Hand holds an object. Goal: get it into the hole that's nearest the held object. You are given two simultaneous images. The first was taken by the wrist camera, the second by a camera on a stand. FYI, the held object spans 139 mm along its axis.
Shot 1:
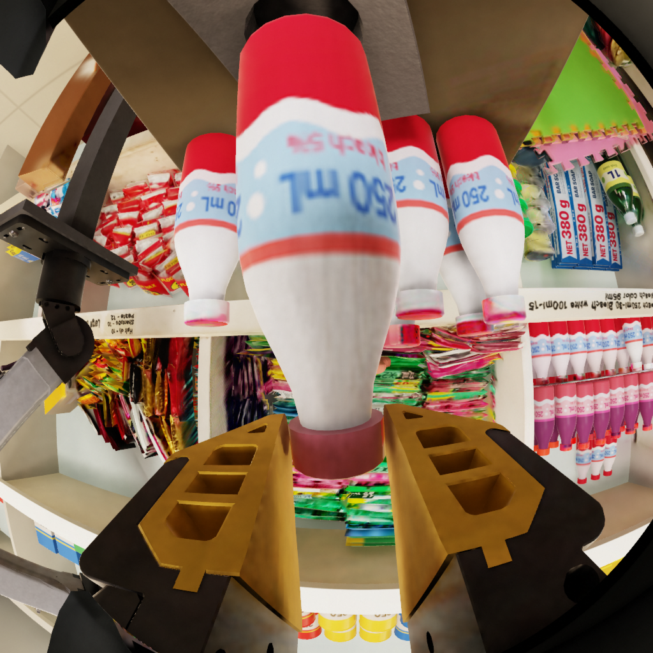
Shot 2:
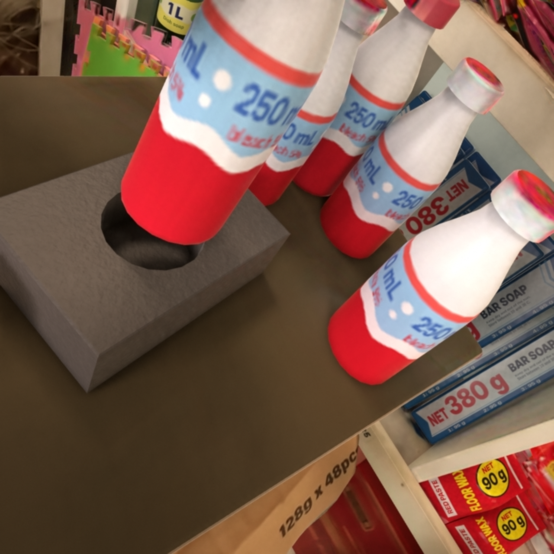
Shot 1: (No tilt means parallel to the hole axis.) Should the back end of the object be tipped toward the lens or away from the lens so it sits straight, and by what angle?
Toward the lens, 10°

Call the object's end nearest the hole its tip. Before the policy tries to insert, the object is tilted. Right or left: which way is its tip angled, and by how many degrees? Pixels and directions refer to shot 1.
Left, 6 degrees

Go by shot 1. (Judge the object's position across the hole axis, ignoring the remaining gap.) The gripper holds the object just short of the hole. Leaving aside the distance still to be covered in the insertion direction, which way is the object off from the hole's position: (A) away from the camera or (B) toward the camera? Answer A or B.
A

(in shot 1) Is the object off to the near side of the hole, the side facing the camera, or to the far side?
far

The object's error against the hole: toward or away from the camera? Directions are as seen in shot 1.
Away
